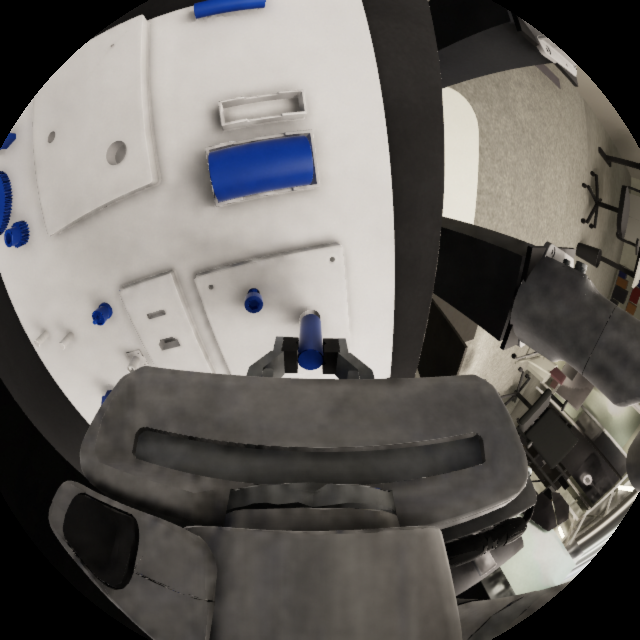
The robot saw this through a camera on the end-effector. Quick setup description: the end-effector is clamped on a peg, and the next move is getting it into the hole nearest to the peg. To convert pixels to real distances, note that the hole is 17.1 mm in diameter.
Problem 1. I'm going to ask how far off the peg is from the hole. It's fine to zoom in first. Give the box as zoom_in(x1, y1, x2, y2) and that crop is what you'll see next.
zoom_in(270, 270, 370, 370)
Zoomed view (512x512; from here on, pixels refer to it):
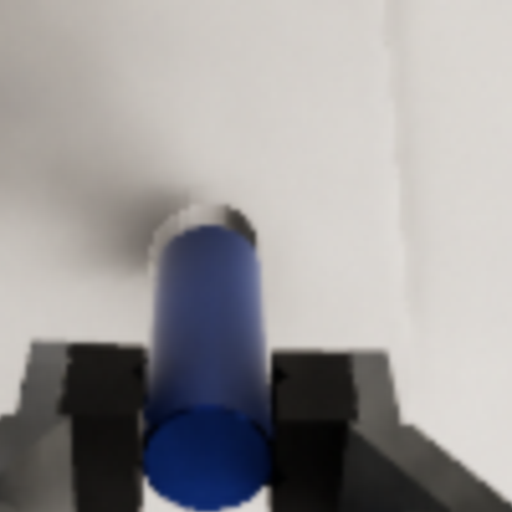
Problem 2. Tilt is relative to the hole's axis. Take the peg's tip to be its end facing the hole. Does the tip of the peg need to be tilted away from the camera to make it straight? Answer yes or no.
no
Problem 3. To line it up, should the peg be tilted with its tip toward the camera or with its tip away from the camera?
Tilt it 6° with its tip toward the camera.
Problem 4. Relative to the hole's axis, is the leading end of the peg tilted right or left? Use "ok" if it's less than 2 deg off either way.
Right
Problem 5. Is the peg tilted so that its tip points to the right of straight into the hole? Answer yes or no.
yes
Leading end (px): [208, 271]
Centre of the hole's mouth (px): [203, 253]
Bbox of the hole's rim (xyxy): [149, 204, 256, 301]
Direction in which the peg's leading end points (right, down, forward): [-0.03, -0.46, 0.89]
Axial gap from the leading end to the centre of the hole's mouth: 4.6 mm
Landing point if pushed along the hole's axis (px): [202, 256]
